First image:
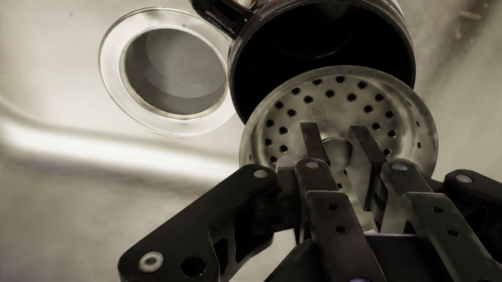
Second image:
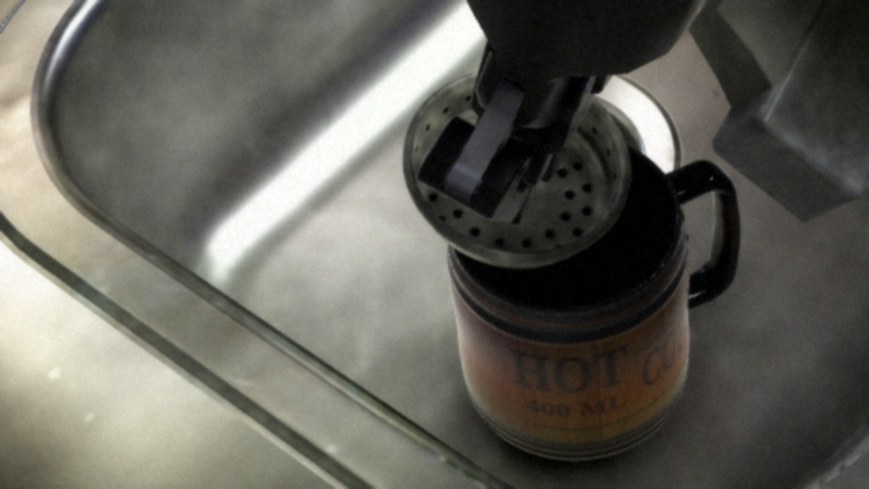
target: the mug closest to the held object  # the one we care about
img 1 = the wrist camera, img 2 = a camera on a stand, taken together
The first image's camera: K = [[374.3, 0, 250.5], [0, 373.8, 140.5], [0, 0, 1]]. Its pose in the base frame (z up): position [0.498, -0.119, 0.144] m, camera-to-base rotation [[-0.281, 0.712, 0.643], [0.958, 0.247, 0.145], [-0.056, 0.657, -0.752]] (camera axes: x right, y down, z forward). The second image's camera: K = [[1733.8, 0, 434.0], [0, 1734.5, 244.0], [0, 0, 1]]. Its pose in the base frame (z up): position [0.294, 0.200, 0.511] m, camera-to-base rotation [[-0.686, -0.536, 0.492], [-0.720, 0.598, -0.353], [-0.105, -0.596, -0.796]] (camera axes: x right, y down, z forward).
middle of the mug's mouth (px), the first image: (320, 90)
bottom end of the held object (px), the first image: (328, 137)
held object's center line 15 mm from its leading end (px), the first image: (333, 153)
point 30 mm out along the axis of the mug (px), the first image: (327, 131)
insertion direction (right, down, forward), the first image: [0.06, -0.66, 0.75]
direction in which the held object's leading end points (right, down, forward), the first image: [0.05, -0.49, 0.87]
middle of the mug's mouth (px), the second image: (564, 218)
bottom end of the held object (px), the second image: (510, 194)
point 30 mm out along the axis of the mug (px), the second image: (561, 167)
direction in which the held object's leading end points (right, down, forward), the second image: [-0.07, 0.51, 0.86]
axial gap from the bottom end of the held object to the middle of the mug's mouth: 10 mm
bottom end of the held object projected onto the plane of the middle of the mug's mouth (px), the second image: (512, 211)
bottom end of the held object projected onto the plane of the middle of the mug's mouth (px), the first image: (326, 123)
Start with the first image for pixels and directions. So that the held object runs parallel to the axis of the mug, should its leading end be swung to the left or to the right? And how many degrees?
3 degrees right
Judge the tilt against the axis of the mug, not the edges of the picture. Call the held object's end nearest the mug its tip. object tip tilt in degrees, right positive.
-3
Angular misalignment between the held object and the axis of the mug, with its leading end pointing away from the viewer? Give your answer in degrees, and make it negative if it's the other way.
12
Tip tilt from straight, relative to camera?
12° away from the camera.
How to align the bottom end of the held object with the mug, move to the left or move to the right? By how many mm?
0 mm
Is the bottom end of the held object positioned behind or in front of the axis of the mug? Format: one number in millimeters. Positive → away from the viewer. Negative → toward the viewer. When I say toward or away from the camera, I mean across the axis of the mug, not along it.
20
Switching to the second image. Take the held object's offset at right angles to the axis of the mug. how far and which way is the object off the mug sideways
19 mm left
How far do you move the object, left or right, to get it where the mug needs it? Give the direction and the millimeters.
19 mm right
